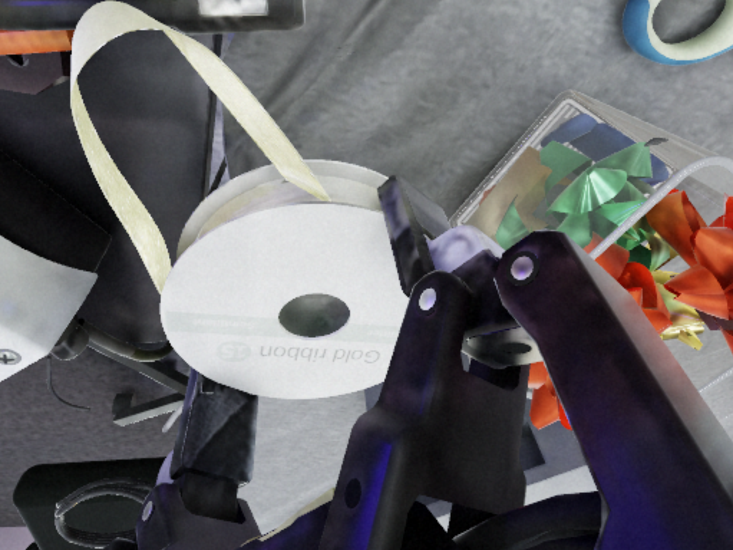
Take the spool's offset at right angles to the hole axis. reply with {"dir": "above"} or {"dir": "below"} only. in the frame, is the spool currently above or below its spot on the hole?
{"dir": "below"}

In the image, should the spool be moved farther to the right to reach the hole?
No

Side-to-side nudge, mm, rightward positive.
-1.8 mm

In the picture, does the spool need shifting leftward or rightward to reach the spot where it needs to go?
It needs shifting leftward.
